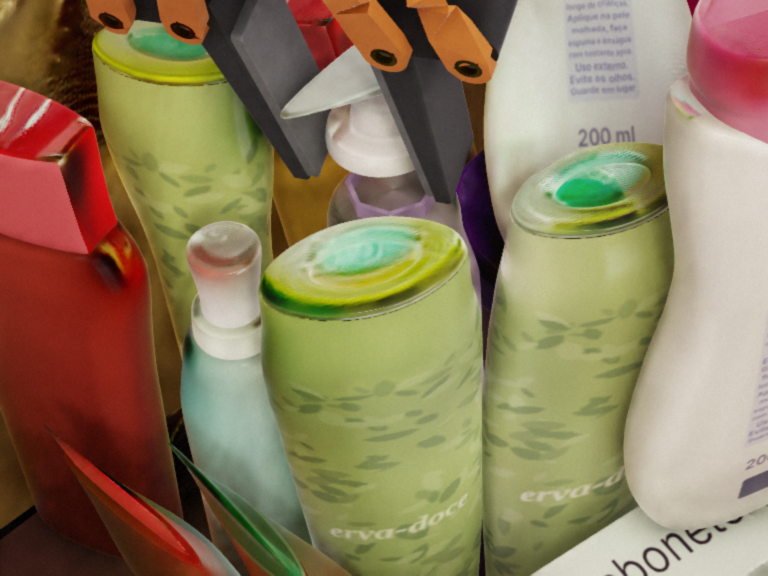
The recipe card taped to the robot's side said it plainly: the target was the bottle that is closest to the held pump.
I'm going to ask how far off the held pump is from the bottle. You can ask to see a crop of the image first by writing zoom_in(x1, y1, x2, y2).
zoom_in(310, 70, 510, 270)
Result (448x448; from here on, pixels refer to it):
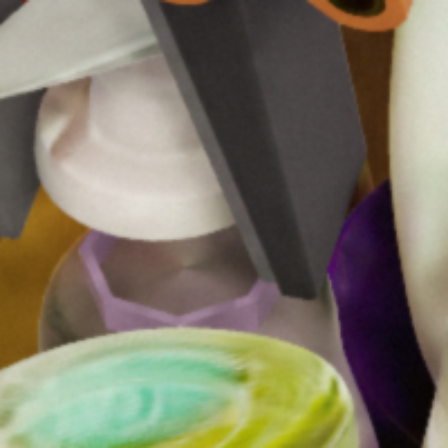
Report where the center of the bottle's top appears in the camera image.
[184, 247]
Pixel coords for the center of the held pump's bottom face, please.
[165, 157]
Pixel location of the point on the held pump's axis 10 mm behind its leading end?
[159, 93]
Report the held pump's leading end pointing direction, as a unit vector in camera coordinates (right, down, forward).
[0.07, 0.67, 0.74]
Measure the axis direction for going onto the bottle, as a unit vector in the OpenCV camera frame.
[0.09, 0.64, 0.76]
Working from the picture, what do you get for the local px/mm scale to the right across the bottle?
8.0
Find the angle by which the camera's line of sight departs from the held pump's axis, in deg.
48
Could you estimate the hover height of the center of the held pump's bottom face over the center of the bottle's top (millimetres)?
17
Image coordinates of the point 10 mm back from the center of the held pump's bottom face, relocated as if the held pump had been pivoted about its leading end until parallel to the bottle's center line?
[158, 95]
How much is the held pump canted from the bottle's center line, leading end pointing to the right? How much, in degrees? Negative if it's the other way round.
-1
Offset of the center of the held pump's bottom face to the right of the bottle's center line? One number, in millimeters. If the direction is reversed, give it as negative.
-1
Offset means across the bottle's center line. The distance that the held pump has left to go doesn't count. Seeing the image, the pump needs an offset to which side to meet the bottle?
The right
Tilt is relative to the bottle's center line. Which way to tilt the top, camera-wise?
Toward the camera.
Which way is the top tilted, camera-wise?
Away from the camera.
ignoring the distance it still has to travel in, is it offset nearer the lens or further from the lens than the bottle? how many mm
nearer the lens, 1 mm
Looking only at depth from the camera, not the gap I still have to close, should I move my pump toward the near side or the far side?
Toward the far side.
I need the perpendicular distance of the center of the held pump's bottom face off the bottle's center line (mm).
2
